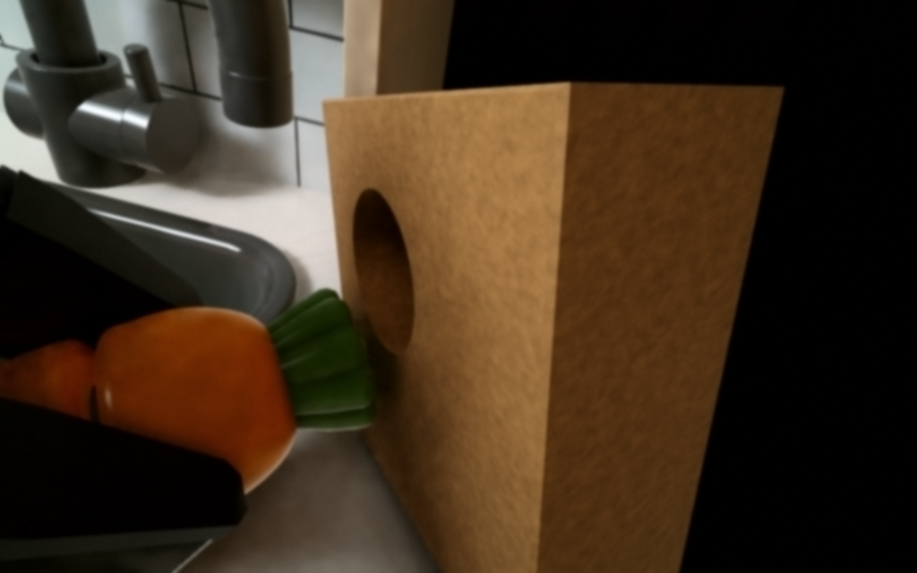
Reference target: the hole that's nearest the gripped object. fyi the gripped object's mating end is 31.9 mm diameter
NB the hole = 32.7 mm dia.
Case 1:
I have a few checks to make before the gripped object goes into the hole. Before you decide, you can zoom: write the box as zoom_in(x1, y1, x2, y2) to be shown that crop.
zoom_in(60, 40, 580, 560)
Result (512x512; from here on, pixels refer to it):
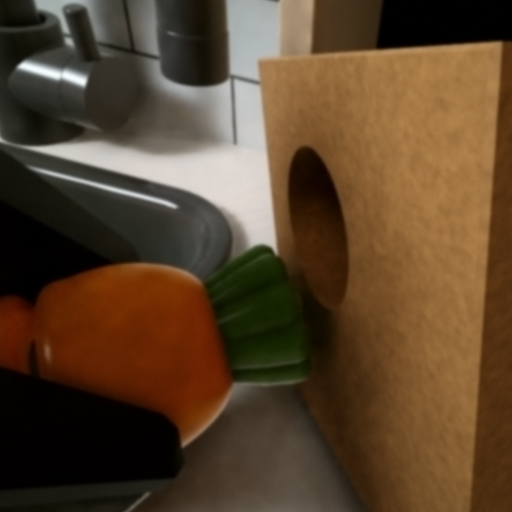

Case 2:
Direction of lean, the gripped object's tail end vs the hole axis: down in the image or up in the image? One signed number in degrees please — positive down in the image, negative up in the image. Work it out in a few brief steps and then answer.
Leading end at (301, 305)
30 mm back along its center line: (156, 353)
If it were straight, that would be at (153, 342)
The difference has a component of 11.2 px down in the image
At about 5.11 px/mm, that's 11.2 / 5.11 = 2.2 mm
Its tail end leans asin(2.2 / 30) = 4° that way, so its leading end points up in the image
Final answer: 4

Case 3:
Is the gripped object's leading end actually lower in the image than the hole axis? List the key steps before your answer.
Leading end at (301, 305), hole at (314, 229)
Gap along the axis ≈ 2.0 mm
Pushed straight in, it lands at (309, 303)
Its miss has a component of 71.1 px down in the image
Scale that way ≈ 4.69 px/mm
Offset = 71.1 / 4.69 = 15.2 mm
Final answer: Yes

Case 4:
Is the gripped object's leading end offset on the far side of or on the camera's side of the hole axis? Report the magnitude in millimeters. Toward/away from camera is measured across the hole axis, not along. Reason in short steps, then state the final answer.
Leading end at (301, 305), hole at (314, 229)
Gap along the axis ≈ 2.0 mm
Pushed straight in, it lands at (309, 303)
Its miss has a component of 20.4 px away from the camera
Scale that way ≈ 1.4 px/mm
Offset = 20.4 / 1.4 = 14.6 mm
Final answer: Far side, 14.6 mm

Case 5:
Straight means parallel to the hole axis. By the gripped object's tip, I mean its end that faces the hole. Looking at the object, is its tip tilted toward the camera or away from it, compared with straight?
toward
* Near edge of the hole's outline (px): (343, 215)
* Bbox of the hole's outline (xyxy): [288, 146, 348, 309]
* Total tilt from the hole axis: 5°
